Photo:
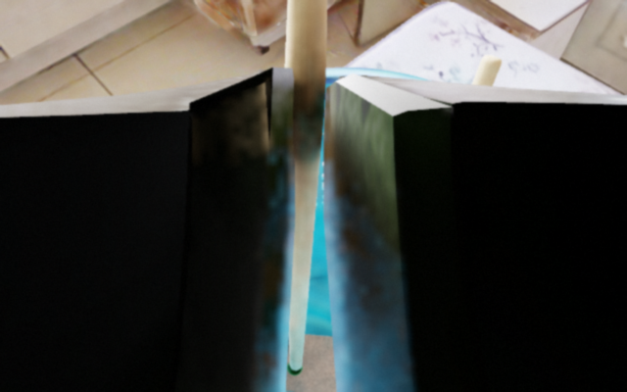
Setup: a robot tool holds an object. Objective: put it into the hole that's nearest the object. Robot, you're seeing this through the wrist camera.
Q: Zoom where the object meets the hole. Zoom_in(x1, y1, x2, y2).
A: zoom_in(260, 292, 360, 392)
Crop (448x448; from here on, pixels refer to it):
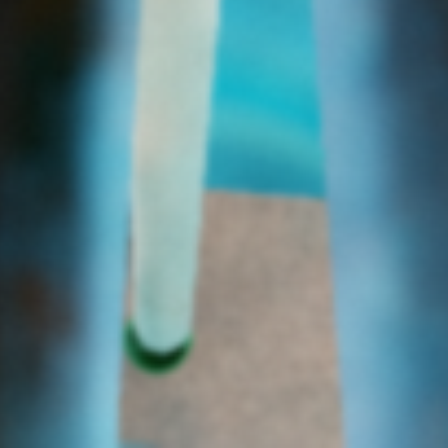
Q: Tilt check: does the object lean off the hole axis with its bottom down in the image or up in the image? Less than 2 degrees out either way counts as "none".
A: none
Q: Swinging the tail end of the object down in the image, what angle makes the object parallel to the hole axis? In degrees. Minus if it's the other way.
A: 1
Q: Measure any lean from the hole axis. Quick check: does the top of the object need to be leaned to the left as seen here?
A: Yes.
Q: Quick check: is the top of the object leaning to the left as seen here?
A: No.
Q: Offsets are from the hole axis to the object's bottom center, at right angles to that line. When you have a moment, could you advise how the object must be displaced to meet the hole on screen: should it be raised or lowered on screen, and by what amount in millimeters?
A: Raised, 4 mm
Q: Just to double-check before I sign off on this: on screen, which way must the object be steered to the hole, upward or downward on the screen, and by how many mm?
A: Upward, 4 mm
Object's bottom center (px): (162, 325)
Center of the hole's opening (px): (157, 337)
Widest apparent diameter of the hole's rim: 65 px
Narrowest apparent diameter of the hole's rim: 60 px
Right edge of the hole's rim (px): (188, 337)
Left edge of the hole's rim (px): (127, 338)
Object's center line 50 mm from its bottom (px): (167, 195)
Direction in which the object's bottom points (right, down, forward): [-0.04, 0.52, 0.85]
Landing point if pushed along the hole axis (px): (179, 373)
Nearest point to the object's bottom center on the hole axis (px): (138, 286)
